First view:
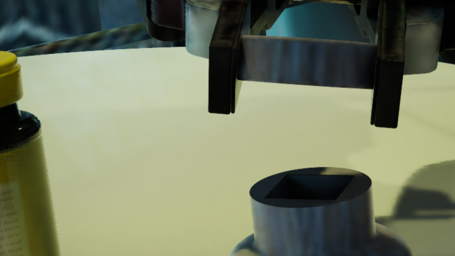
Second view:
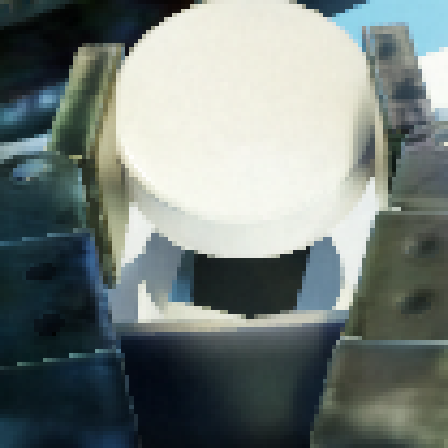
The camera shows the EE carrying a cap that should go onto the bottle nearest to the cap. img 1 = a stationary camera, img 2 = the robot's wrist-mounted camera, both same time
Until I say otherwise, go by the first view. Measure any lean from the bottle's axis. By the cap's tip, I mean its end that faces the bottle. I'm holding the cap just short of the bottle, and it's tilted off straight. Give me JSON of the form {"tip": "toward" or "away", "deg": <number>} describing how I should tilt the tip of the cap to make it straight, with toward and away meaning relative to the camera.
{"tip": "away", "deg": 13}
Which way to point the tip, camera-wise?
Away from the camera.
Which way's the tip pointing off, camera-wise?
Toward the camera.
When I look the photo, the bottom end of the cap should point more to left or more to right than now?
right
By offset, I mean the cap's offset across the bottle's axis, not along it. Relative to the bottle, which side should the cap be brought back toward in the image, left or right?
Left
